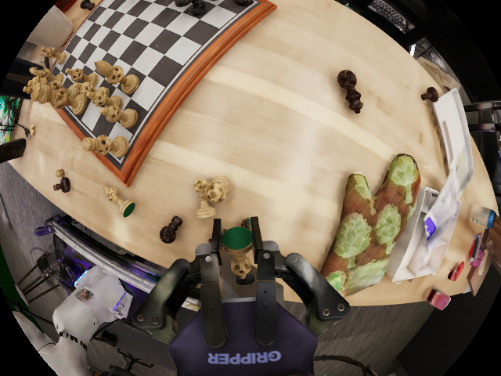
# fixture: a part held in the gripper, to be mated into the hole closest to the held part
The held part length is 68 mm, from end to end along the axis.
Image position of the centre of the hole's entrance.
[245, 279]

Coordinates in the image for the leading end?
[242, 277]

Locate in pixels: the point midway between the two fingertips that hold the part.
[236, 224]

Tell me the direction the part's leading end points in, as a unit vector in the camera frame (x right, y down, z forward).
[0.05, 0.85, 0.52]

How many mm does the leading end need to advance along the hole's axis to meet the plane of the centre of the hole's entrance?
2.8 mm

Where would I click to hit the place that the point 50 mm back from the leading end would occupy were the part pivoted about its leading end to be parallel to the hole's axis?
[236, 239]

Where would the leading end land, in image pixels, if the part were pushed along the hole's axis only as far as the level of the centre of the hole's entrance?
[242, 279]

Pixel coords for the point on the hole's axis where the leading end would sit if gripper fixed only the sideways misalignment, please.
[244, 277]

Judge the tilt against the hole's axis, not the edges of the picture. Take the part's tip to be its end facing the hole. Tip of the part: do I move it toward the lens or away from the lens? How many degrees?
Toward the lens, 21°

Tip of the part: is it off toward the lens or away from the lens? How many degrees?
Away from the lens, 21°

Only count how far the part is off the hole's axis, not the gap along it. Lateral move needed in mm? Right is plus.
2.6 mm

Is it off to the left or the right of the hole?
left
